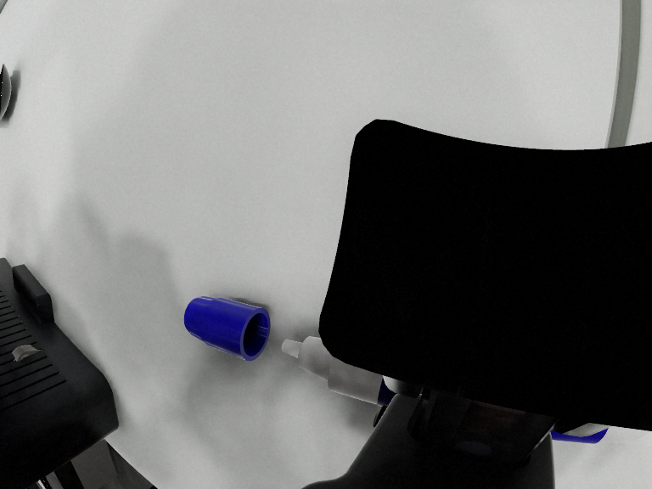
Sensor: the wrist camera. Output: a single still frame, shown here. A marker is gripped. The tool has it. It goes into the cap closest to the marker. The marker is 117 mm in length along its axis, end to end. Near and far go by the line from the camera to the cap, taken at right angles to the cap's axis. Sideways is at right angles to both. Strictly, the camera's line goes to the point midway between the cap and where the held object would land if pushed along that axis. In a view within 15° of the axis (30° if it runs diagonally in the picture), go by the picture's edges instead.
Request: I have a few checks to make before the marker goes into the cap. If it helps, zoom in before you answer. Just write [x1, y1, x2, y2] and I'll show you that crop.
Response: [210, 240, 410, 440]
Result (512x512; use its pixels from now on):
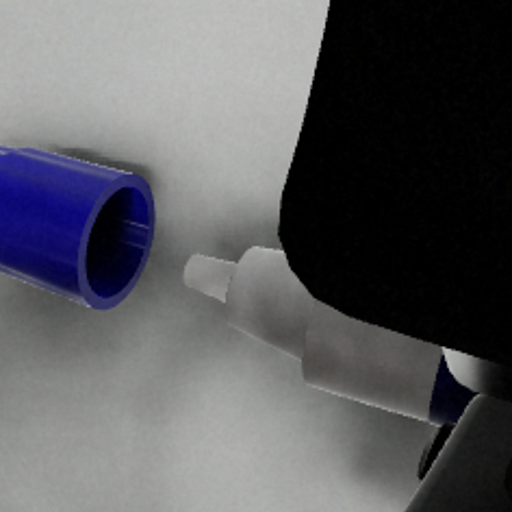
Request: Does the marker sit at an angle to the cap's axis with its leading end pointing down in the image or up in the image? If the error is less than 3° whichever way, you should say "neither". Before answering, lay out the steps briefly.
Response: Leading end at (191, 269)
20 mm back along its center line: (345, 318)
If it were straight, that would be at (347, 312)
The difference has a component of 6.4 px down in the image
At about 8.69 px/mm, that's 6.4 / 8.69 = 0.7 mm
Its tail end leans asin(0.7 / 20) = 2° that way, so its leading end points up in the image
=> neither
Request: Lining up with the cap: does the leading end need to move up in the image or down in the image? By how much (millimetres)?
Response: up, 0.6 mm
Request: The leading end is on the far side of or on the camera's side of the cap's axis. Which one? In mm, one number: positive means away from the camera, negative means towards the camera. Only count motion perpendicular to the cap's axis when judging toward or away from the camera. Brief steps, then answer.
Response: Leading end at (191, 269), cap at (118, 242)
Gap along the axis ≈ 11.7 mm
Pushed straight in, it lands at (111, 244)
Its miss has a component of 6.6 px towards the camera
Scale that way ≈ 3.83 px/mm
Offset = 6.6 / 3.83 = 1.7 mm
=> -1.7
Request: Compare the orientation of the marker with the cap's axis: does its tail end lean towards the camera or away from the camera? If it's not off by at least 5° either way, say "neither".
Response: neither
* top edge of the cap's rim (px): (135, 187)
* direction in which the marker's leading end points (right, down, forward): [-0.91, -0.17, 0.37]
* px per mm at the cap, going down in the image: 7.7
